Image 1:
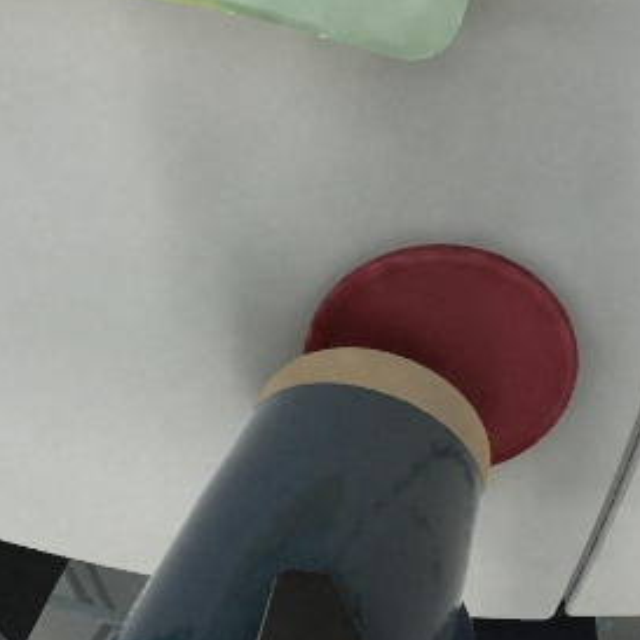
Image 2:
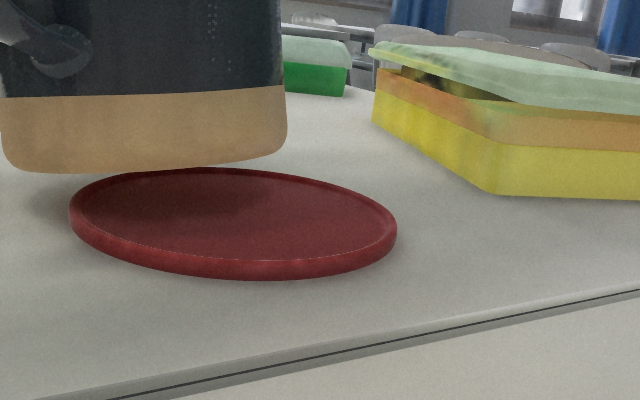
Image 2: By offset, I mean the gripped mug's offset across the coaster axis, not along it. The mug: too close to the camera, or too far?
Too far
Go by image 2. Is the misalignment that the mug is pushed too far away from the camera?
Yes
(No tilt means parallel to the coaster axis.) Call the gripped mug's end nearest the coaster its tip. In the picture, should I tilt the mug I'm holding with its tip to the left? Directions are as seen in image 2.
Yes
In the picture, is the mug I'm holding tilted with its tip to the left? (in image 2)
No
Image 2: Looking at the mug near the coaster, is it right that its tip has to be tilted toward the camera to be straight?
No
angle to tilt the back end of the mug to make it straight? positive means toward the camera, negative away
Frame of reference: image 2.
+7°
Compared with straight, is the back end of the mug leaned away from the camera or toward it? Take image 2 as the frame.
Away from the camera
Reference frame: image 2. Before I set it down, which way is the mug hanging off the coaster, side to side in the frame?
Left
